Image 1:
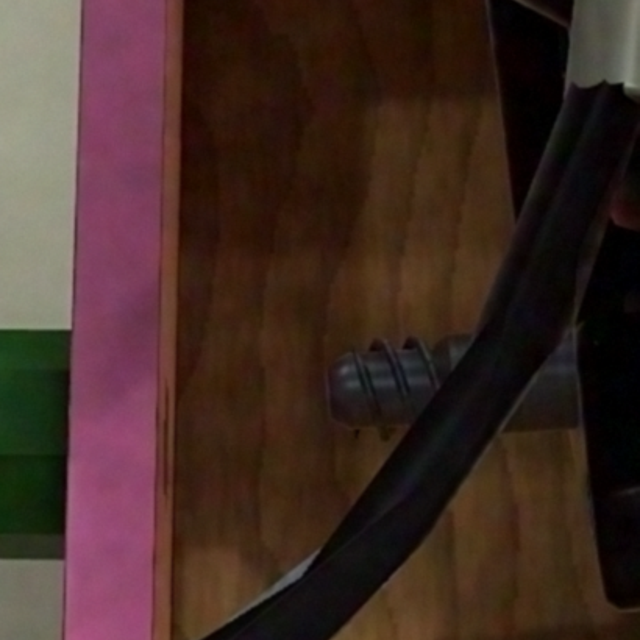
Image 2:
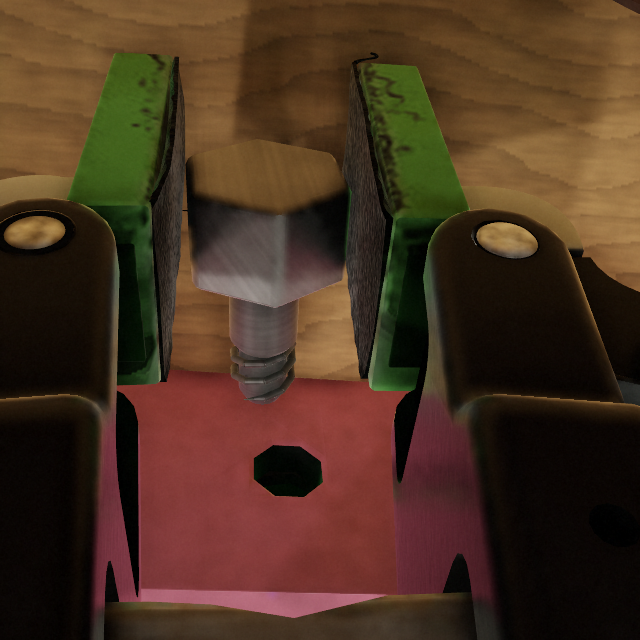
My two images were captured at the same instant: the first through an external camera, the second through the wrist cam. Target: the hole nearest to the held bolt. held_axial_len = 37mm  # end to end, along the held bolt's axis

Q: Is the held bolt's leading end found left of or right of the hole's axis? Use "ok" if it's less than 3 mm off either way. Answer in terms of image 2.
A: left
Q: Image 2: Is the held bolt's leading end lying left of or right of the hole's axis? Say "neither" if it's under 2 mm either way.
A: left
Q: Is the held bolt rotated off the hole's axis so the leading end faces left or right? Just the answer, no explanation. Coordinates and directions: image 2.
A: right
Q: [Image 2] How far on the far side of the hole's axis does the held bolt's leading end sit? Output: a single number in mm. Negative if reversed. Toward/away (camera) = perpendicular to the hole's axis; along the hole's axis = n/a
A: 0
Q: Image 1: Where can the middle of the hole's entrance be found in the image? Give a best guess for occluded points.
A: (166, 444)
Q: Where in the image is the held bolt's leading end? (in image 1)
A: (327, 393)
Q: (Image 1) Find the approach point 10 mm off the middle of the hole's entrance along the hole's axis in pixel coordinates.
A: (273, 444)
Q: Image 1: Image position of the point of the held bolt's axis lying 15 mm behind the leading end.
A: (487, 383)
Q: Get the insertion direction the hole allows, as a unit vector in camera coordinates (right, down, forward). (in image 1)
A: [-1.00, -0.01, 0.08]
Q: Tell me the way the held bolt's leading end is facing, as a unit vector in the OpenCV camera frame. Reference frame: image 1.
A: [-1.00, 0.06, 0.03]
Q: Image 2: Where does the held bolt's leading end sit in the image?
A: (262, 394)
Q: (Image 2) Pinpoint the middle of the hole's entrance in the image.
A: (288, 466)
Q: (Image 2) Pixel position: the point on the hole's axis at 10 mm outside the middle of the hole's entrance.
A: (296, 422)
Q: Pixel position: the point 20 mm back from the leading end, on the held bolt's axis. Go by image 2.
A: (264, 284)
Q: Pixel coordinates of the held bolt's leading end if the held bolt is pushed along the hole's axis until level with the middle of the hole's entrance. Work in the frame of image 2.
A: (253, 463)
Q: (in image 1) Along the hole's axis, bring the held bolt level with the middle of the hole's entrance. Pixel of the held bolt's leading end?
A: (167, 392)
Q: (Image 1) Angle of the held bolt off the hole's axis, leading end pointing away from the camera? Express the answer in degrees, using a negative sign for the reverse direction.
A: -3
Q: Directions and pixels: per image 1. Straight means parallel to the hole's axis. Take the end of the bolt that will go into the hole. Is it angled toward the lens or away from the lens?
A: Toward the lens
